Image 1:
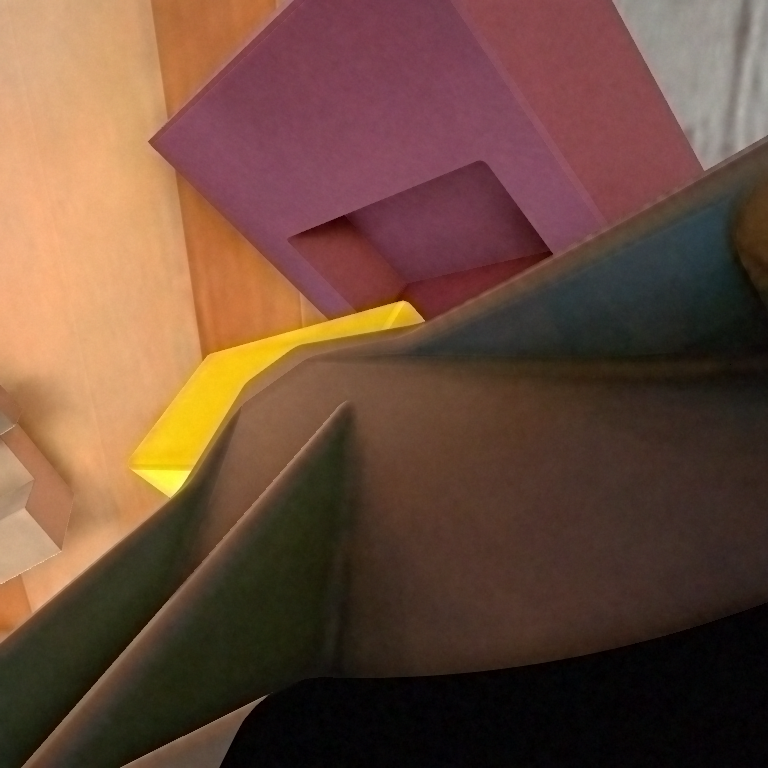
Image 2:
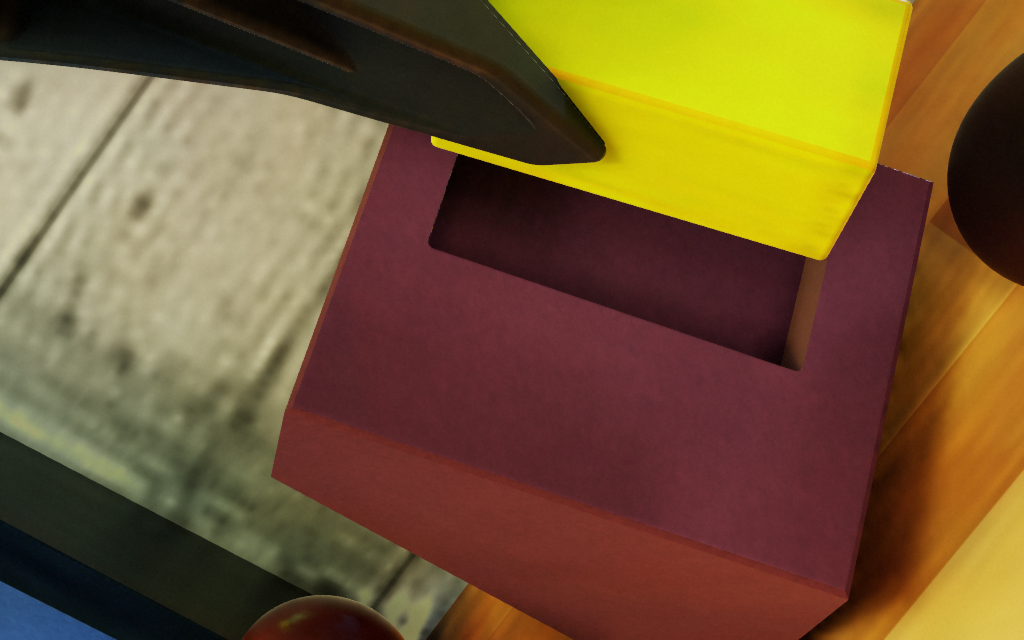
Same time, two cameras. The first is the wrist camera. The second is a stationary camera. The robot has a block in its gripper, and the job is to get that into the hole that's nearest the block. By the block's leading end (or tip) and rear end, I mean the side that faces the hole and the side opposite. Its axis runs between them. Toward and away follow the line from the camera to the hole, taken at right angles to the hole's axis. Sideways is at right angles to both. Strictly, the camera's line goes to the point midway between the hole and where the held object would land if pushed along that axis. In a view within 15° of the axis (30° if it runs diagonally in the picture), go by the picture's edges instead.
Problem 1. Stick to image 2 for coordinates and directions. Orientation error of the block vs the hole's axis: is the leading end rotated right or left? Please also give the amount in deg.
right, 4 degrees
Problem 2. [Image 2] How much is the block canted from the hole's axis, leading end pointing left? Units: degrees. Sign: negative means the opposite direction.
-4
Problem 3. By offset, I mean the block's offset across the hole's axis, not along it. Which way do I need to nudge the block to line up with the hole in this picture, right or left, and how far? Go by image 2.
Right, 5.7 mm
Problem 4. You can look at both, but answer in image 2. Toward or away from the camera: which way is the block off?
Toward the camera
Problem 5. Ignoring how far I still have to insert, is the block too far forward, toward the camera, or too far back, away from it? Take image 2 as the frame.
It's too far forward.
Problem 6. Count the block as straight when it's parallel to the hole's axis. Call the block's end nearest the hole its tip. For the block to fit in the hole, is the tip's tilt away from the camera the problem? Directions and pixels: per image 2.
Yes
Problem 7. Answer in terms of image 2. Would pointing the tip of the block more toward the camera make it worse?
No
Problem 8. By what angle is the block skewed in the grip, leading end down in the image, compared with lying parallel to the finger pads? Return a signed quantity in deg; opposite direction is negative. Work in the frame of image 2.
0
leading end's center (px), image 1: (343, 383)
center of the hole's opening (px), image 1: (416, 265)
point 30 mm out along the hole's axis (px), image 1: (343, 379)
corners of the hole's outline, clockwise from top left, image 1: (285, 238), (483, 158), (587, 300), (375, 331)
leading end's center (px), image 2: (649, 124)
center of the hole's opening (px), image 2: (639, 224)
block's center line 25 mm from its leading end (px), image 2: (679, 32)
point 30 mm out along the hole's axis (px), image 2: (687, 134)
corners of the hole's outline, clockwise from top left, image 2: (482, 80), (840, 203), (801, 373), (426, 245)
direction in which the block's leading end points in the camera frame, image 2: [-0.10, 0.41, 0.91]
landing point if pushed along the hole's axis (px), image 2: (599, 225)
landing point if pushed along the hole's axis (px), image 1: (428, 250)
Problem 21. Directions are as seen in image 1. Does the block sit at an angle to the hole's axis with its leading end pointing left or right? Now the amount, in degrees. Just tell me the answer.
left, 1 degree
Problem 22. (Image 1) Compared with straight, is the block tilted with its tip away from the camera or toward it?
It's tilted with its tip away from the camera.
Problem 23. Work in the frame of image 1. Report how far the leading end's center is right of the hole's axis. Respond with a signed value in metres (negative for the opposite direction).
0.0004
